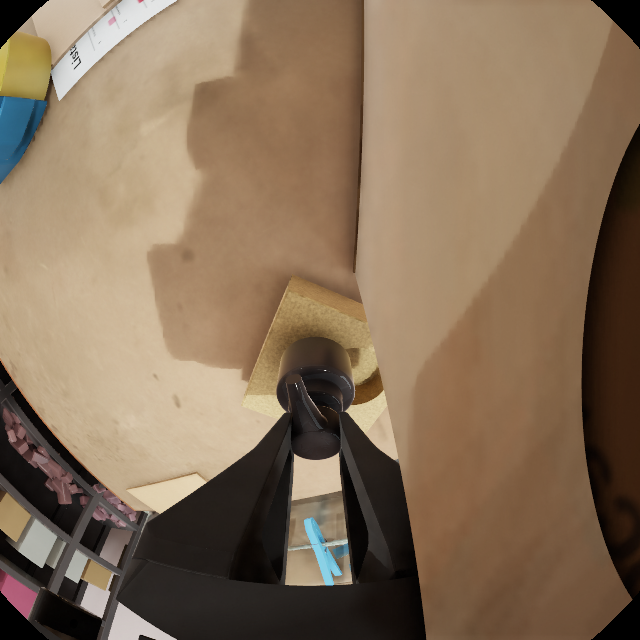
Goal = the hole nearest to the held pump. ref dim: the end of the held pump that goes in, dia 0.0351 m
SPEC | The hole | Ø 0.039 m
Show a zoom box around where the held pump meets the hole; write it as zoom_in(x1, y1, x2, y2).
zoom_in(190, 230, 440, 480)
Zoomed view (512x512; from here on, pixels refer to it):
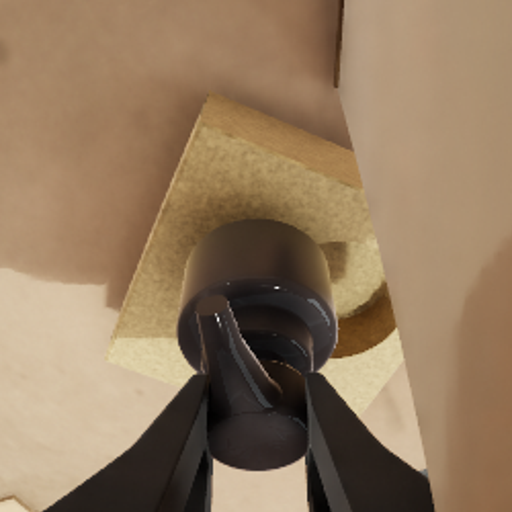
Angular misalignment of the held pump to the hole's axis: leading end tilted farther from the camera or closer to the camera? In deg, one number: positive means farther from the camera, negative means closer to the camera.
-4
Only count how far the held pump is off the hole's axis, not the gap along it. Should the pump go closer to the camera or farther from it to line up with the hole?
Farther
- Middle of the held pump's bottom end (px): [256, 279]
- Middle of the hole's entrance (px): [336, 304]
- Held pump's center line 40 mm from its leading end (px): [257, 406]
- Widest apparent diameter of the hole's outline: 146 px
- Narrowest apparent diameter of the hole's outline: 116 px
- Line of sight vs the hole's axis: 37°
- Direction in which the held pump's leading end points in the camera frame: [-0.02, -0.49, 0.87]
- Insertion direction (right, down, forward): [0.00, -0.42, 0.91]
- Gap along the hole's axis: 6.4 mm
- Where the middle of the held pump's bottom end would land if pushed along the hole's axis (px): [257, 264]
